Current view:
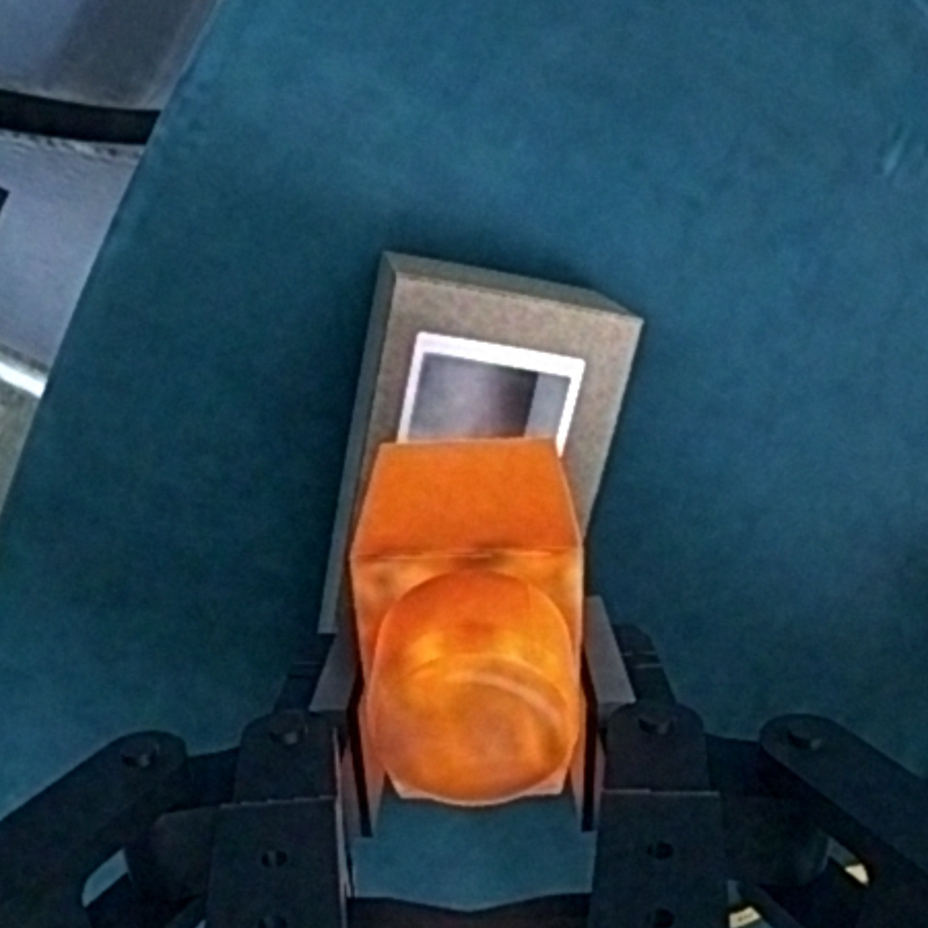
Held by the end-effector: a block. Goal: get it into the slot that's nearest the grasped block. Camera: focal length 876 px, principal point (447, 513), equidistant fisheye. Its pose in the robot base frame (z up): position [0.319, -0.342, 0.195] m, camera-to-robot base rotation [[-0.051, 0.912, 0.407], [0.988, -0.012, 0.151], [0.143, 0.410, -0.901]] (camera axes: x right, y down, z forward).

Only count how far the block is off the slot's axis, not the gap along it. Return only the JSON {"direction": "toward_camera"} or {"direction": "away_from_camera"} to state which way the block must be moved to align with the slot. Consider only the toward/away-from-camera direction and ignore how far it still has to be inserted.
{"direction": "toward_camera"}

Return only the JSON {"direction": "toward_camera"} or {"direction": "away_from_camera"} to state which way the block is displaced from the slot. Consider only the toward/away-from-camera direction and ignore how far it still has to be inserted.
{"direction": "away_from_camera"}

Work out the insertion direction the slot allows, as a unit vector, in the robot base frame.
[0.00, 0.00, -1.00]

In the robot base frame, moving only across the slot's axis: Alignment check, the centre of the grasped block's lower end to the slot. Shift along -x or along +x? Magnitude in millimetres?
6.0 mm -x

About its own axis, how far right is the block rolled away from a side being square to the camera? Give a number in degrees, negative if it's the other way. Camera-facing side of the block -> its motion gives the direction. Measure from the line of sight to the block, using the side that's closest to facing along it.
-2

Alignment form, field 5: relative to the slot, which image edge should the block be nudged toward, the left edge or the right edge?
Right edge

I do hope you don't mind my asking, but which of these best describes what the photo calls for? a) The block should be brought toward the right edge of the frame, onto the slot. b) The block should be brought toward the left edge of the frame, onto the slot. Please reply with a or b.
a

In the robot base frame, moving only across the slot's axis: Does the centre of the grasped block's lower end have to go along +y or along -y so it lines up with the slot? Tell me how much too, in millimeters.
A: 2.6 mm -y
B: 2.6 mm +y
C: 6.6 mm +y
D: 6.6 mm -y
B

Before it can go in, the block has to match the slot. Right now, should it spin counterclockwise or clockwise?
clockwise

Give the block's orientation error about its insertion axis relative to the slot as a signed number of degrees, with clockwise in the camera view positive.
-14°

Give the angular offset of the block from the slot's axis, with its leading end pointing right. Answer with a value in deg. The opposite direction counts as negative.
9

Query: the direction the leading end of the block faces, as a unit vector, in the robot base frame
[-0.02, 0.17, -0.99]
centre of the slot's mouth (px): (467, 508)
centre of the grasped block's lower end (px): (474, 597)
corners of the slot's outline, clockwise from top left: (423, 351), (572, 376), (503, 642), (370, 629)
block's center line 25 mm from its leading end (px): (474, 677)
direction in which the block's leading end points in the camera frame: [0.03, -0.42, 0.91]
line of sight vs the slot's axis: 26°
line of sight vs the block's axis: 30°
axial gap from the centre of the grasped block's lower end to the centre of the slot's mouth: 26.6 mm
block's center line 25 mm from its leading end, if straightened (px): (501, 675)
